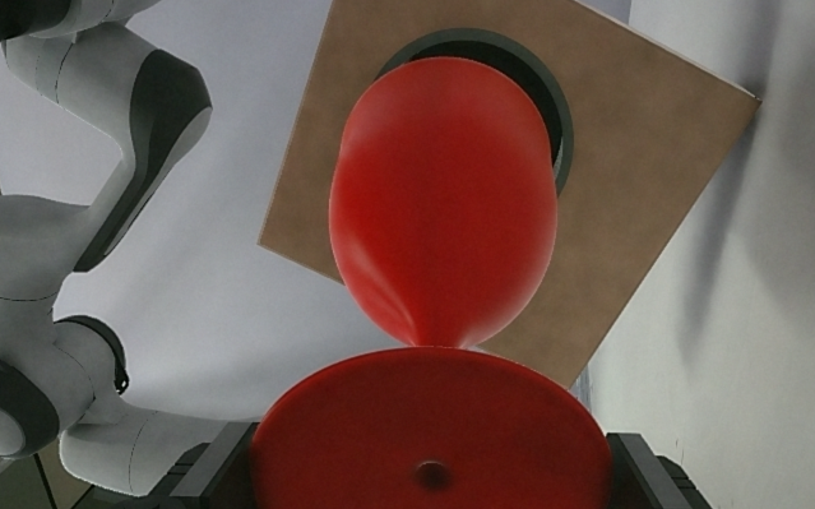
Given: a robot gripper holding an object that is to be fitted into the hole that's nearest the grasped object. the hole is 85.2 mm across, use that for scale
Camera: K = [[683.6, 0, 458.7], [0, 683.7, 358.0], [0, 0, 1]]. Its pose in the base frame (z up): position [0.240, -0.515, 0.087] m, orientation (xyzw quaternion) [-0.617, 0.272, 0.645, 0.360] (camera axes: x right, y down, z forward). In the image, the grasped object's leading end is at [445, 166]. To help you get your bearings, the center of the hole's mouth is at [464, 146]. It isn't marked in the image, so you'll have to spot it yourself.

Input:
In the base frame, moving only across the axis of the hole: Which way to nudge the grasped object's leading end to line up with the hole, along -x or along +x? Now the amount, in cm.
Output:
+x, 0.07 cm
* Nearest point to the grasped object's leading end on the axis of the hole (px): [455, 165]
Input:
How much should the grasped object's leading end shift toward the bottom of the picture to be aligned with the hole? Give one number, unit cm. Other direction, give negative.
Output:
-0.05
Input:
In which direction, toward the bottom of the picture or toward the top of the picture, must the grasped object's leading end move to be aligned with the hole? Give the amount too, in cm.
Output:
Up, 0.05 cm
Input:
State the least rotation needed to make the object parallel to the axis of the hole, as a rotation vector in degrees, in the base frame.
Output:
[-7, -1, 8]
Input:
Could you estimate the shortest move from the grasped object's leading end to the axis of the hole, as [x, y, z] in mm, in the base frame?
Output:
[0.7, 0.1, -3.7]
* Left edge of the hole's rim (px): [369, 144]
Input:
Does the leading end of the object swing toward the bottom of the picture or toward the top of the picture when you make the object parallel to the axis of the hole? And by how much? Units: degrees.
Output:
Down, 8.7 degrees
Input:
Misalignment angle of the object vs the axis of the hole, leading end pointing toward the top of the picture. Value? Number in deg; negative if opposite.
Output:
8.7
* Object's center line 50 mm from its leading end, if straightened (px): [424, 205]
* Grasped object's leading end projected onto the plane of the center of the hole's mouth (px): [456, 147]
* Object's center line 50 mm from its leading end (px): [443, 226]
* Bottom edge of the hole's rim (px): [464, 239]
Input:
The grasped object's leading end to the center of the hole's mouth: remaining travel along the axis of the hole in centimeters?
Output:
Unclear from nearly end-on: probably 2.40 to 5.70 cm. A look from the side would settle it.
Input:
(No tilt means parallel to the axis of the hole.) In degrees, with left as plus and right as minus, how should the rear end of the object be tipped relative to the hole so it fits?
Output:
+6.9°
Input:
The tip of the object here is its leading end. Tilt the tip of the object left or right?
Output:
Right
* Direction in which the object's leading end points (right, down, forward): [0.00, -0.63, 0.78]
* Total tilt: 11.1 degrees
